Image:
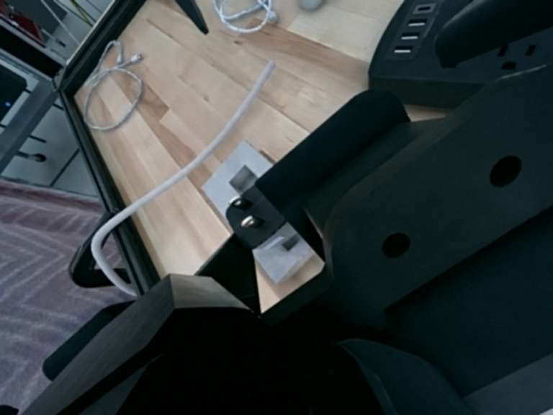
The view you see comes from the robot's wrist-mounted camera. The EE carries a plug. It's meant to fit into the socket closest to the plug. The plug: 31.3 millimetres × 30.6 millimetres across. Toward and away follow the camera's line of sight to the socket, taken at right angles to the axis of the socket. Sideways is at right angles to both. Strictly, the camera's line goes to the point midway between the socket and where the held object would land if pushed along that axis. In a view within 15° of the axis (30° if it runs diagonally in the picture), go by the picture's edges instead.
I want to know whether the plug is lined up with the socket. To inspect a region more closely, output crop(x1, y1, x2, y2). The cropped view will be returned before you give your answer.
crop(230, 150, 360, 280)
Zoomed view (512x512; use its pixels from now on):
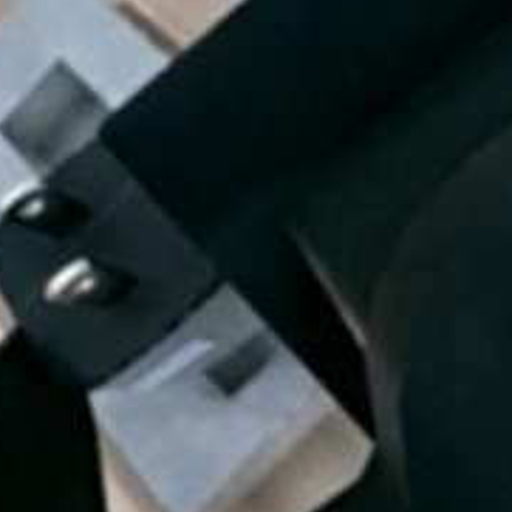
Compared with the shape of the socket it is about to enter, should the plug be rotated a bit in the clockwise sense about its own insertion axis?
No
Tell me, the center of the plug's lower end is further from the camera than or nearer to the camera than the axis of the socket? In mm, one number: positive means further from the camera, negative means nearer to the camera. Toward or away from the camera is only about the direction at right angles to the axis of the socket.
2.2
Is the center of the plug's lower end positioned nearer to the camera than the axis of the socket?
No
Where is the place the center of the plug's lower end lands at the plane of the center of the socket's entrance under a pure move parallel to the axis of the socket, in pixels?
[209, 295]
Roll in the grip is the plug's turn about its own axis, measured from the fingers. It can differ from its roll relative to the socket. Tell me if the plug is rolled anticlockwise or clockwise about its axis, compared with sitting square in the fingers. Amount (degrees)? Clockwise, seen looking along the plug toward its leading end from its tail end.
0.4° anticlockwise
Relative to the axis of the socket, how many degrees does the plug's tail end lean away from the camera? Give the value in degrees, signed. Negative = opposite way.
-2.6
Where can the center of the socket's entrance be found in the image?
[219, 296]
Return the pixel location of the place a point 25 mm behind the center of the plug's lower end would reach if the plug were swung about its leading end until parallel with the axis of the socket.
[129, 260]
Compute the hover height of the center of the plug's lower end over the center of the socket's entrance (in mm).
13.0
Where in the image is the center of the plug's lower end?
[186, 285]
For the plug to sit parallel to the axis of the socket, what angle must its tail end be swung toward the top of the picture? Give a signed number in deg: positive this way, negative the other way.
2.0
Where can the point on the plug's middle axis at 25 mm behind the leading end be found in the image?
[133, 268]
